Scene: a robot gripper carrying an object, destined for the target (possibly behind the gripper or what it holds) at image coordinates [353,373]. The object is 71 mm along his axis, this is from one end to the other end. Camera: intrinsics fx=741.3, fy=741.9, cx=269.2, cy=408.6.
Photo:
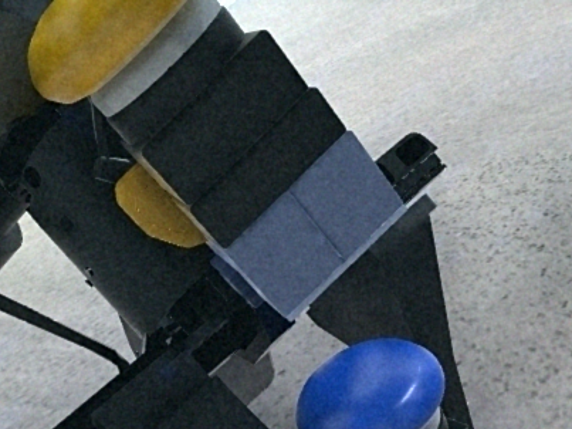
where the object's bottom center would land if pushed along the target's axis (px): [368, 369]

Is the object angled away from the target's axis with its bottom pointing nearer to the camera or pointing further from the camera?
nearer

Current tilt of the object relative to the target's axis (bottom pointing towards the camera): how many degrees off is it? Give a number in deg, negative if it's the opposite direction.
+2

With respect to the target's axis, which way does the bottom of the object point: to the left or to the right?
right
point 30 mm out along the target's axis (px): [306, 280]

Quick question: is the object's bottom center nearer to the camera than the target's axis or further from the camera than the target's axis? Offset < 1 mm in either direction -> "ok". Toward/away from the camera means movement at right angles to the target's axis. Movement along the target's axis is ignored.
nearer
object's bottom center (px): [311, 252]
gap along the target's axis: 36.4 mm
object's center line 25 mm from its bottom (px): [240, 168]
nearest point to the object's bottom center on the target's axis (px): [295, 257]
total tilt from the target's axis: 13°
